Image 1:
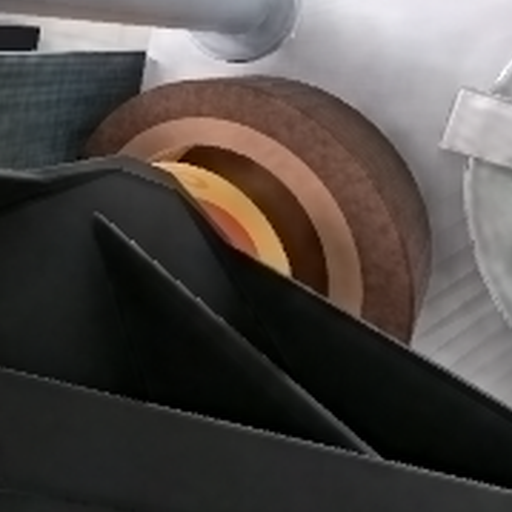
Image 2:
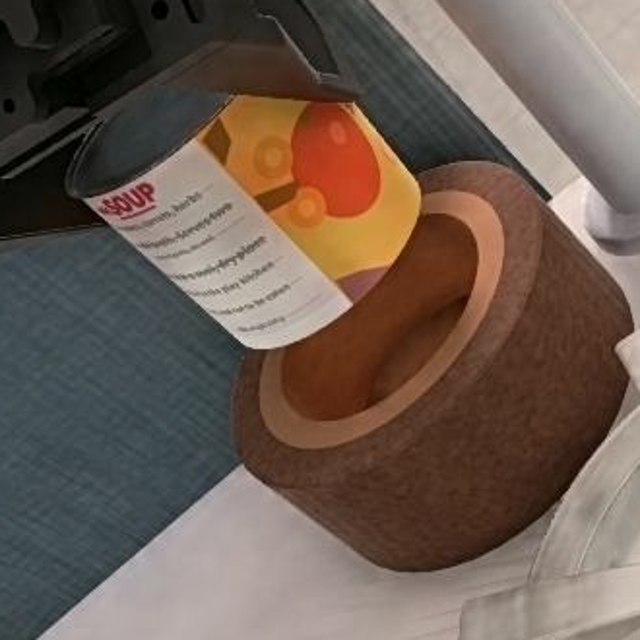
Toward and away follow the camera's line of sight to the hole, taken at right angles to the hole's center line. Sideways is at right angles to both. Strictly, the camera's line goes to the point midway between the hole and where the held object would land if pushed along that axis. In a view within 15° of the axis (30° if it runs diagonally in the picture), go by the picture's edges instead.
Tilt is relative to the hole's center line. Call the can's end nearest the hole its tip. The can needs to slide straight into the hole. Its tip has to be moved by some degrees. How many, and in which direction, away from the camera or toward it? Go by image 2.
2 degrees, away from the camera.

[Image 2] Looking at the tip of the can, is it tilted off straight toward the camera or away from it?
Toward

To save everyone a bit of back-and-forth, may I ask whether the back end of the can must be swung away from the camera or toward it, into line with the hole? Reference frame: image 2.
Toward

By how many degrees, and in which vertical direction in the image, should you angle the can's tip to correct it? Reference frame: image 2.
4° up

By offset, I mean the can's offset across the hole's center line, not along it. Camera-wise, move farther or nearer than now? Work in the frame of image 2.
Farther

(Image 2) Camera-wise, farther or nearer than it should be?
Nearer

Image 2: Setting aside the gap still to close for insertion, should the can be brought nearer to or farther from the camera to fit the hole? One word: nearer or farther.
farther

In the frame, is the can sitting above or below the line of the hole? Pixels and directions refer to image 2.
Above

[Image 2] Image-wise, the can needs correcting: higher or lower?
Lower
